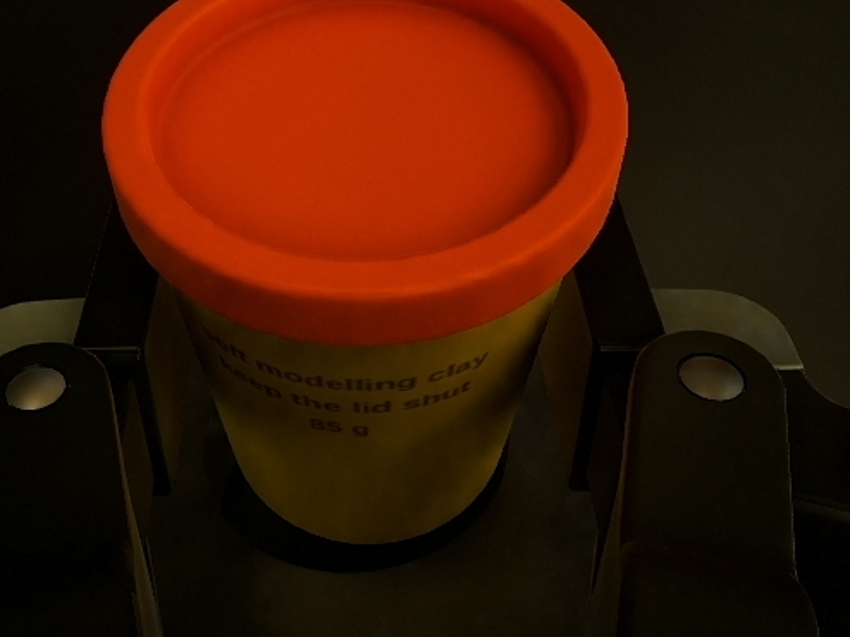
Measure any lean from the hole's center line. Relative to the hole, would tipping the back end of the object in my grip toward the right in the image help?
No
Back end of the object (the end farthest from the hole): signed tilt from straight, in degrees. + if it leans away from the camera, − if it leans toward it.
-8.0°
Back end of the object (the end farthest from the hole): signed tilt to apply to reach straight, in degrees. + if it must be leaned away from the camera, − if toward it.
8.0°
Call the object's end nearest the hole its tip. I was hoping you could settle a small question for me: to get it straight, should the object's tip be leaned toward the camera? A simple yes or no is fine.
Yes
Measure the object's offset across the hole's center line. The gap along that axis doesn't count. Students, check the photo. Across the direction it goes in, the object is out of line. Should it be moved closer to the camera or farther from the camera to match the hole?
Farther
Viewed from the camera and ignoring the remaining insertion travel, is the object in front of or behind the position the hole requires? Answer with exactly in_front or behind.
in_front
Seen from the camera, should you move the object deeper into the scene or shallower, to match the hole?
Deeper
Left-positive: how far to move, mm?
2.1 mm
